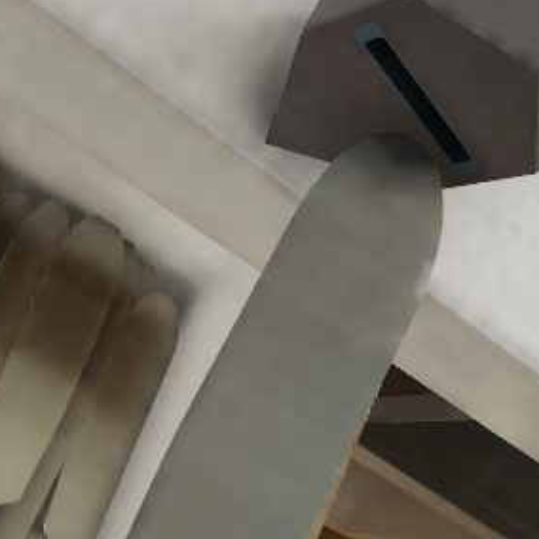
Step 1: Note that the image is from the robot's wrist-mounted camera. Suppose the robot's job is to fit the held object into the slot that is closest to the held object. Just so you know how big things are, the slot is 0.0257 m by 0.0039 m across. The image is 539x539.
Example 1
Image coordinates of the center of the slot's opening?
[420, 103]
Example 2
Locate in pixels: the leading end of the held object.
[418, 142]
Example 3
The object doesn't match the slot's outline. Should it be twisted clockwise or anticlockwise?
clockwise
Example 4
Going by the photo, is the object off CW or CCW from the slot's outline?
It's off 17° CCW.
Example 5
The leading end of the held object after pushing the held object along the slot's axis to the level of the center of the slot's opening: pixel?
[436, 110]
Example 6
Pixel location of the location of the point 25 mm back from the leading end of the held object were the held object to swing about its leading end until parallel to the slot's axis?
[344, 279]
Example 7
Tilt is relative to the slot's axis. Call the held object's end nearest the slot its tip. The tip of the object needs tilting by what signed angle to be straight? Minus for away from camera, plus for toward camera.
+3°
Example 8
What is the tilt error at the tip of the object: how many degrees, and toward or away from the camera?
3° away from the camera
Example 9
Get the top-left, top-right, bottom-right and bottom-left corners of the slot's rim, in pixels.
[362, 42], [382, 35], [473, 160], [453, 164]
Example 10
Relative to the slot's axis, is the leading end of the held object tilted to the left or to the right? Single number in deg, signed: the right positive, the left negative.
-1
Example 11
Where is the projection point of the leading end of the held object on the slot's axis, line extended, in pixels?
[402, 135]
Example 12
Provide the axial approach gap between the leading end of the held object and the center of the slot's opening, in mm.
6
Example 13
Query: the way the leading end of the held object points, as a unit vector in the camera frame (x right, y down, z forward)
[0.46, -0.85, 0.25]
